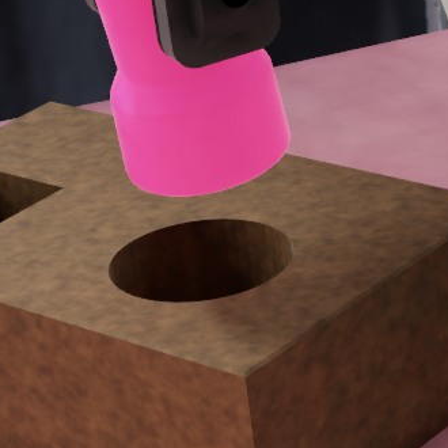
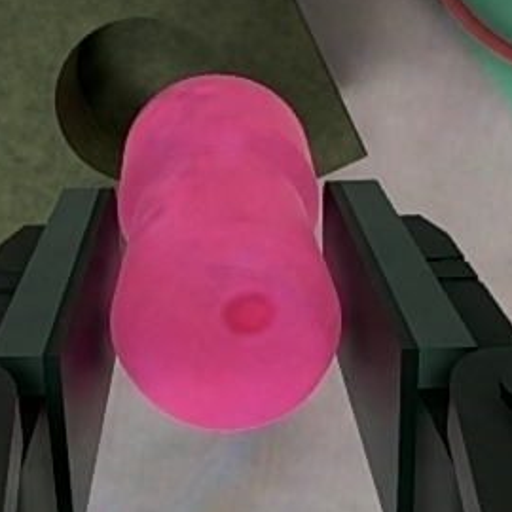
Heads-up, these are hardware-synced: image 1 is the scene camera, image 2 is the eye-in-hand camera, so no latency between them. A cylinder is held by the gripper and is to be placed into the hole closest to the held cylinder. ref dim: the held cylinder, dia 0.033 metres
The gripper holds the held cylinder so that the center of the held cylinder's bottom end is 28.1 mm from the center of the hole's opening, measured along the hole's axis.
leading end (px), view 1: (210, 160)
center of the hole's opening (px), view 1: (200, 259)
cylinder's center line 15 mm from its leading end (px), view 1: (193, 92)
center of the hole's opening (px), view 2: (141, 102)
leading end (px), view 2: (215, 155)
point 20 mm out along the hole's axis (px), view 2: (134, 134)
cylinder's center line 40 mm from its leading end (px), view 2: (224, 305)
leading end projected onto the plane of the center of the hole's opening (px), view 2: (211, 106)
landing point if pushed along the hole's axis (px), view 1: (226, 287)

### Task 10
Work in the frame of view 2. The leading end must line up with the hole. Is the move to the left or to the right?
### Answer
left

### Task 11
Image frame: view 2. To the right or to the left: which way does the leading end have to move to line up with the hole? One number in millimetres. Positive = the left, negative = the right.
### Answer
15.6

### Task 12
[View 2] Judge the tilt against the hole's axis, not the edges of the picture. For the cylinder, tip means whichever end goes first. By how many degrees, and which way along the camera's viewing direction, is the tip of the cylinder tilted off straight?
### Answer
6° toward the camera

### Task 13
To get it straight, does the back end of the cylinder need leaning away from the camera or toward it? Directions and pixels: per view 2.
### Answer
Toward the camera
